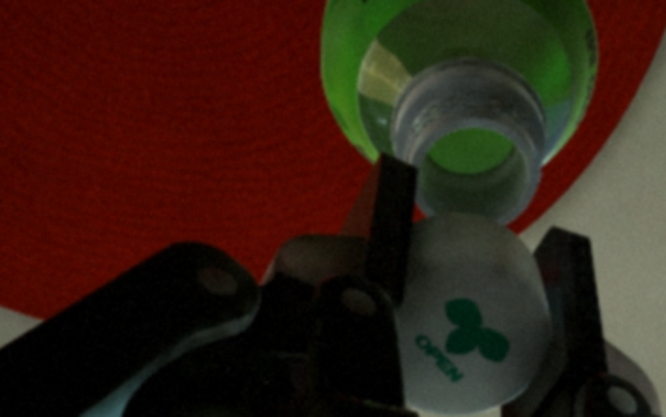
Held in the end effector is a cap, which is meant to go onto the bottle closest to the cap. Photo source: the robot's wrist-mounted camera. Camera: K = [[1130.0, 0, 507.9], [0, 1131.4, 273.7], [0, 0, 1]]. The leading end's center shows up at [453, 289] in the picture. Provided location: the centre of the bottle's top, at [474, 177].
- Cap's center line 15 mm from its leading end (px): [459, 335]
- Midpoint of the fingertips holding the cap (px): [460, 236]
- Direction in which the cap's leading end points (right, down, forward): [-0.10, -0.48, 0.87]
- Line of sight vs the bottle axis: 27°
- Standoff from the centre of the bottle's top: 33 mm
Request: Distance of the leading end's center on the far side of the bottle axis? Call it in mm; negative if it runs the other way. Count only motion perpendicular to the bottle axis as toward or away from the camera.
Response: 4
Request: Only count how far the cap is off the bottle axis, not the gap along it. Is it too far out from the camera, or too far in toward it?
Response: Too far out from the camera, 4 mm.
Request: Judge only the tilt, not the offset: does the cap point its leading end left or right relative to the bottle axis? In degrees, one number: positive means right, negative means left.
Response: -1
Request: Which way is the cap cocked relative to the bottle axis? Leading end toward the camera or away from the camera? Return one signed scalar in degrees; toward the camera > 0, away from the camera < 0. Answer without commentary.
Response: -3
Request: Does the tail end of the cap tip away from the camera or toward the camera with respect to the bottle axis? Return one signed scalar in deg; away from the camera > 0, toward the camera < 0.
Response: -3
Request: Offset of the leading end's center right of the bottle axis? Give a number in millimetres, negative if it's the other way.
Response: -6
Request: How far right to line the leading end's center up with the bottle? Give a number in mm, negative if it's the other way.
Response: 6
